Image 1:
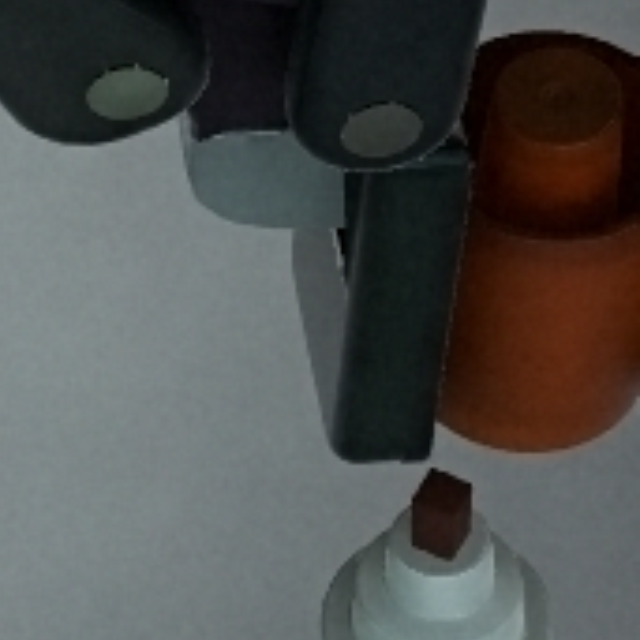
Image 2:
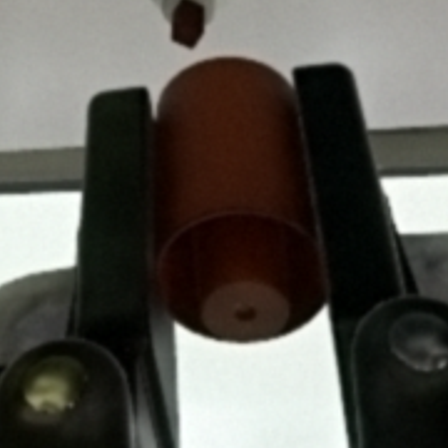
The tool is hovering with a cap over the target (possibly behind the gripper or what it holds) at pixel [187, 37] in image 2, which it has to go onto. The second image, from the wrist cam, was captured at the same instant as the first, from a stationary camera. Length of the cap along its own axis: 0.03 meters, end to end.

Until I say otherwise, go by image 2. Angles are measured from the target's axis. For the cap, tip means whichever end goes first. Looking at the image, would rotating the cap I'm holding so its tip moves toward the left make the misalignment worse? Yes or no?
Yes
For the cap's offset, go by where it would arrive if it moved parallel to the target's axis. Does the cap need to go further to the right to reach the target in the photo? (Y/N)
N
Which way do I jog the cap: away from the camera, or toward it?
away
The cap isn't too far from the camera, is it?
No, it isn't.
